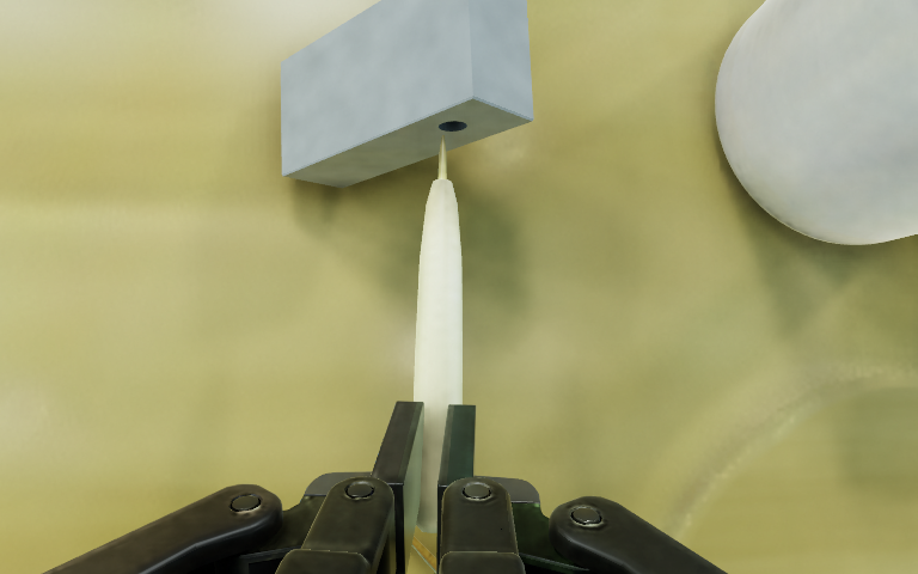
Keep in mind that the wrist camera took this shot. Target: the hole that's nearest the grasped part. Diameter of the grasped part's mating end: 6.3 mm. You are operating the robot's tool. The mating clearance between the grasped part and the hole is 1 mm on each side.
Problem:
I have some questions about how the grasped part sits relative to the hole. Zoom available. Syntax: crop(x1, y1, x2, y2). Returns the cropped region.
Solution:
crop(350, 110, 510, 270)
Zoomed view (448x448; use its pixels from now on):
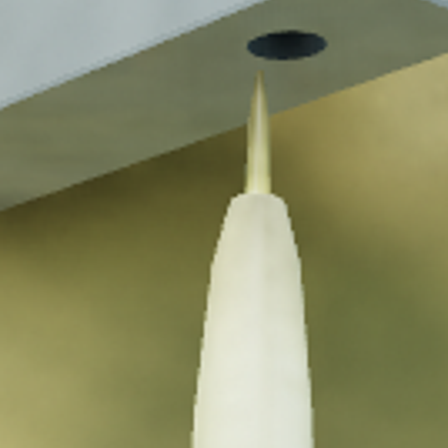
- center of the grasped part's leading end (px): (259, 71)
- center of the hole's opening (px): (287, 45)
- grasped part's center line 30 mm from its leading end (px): (254, 352)
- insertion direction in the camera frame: [-0.04, -0.99, 0.12]
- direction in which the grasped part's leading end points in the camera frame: [0.01, -0.96, 0.30]
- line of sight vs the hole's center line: 70 deg
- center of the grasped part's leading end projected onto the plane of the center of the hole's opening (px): (258, 33)
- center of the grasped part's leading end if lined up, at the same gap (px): (288, 82)
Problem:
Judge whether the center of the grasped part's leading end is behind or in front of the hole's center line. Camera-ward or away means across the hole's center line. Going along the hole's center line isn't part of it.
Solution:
in front
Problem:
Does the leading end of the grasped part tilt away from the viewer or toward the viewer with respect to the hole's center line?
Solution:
away
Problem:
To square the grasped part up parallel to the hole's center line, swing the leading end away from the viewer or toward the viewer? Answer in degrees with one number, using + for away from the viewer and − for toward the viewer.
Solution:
-10
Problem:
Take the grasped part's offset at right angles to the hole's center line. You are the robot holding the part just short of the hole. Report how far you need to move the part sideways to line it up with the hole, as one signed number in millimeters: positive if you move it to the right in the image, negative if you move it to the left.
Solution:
+2.8 mm
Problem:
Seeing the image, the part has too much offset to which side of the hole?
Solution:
The left
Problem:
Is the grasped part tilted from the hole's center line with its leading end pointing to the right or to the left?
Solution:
right
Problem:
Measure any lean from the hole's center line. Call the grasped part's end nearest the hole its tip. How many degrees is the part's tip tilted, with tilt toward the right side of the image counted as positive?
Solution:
3°
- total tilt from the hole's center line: 11 deg
